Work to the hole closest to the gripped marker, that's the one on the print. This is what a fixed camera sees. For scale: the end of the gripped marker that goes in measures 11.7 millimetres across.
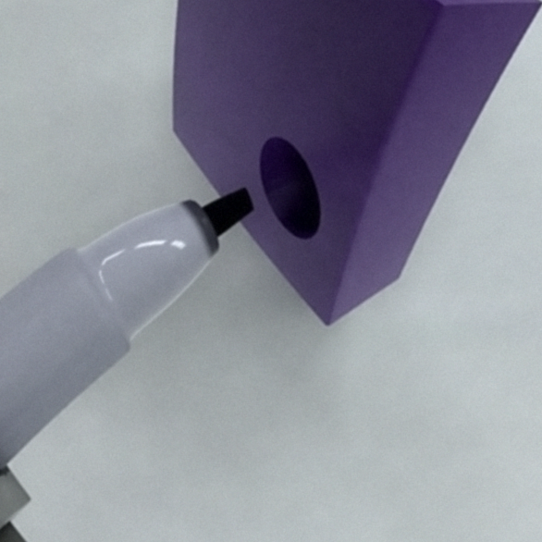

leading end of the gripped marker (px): (252, 196)
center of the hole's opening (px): (287, 189)
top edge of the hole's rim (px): (268, 138)
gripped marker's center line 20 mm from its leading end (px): (138, 269)
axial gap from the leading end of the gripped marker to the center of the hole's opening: 5 mm
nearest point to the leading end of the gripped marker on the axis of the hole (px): (261, 201)
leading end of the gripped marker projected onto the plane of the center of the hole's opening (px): (279, 184)
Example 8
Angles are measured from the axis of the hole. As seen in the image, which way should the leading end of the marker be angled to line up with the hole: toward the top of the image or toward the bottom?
bottom
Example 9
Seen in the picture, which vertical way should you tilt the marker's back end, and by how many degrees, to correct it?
Up, 5.1°
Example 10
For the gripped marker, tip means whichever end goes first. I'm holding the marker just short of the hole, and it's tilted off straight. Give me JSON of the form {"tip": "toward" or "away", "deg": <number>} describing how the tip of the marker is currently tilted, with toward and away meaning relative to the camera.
{"tip": "toward", "deg": 3.3}
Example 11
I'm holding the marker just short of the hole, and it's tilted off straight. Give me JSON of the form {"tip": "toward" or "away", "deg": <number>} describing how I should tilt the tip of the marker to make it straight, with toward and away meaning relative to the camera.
{"tip": "away", "deg": 3.3}
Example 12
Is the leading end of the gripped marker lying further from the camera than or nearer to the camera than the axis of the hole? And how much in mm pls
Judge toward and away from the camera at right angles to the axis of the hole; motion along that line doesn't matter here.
2 mm further
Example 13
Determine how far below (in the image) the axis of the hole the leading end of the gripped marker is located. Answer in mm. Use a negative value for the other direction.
-1
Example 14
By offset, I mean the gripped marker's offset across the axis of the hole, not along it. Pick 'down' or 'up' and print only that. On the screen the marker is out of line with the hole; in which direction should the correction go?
down
